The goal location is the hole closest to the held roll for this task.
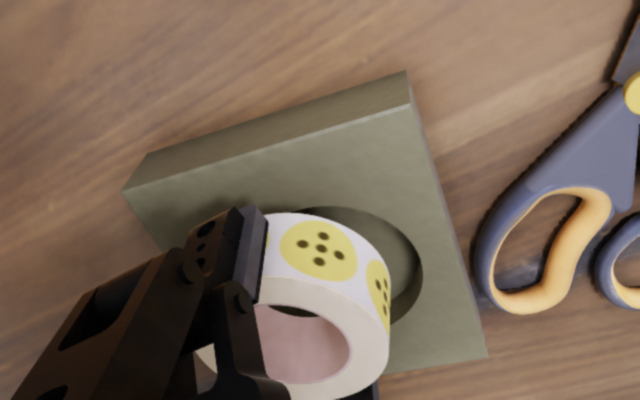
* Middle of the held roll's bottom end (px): (299, 281)
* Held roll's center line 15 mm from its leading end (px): (293, 314)
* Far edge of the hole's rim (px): (324, 336)
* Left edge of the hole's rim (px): (246, 266)
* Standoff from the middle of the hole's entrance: 13.0 mm
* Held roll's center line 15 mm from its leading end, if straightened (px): (294, 312)
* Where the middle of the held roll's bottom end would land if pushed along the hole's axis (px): (303, 256)

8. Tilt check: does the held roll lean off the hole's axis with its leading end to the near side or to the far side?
Near side

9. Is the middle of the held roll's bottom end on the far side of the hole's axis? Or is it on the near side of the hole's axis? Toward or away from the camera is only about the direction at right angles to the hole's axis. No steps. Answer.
Near side

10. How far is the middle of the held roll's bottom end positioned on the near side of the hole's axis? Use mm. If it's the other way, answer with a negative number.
8.6
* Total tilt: 4 deg
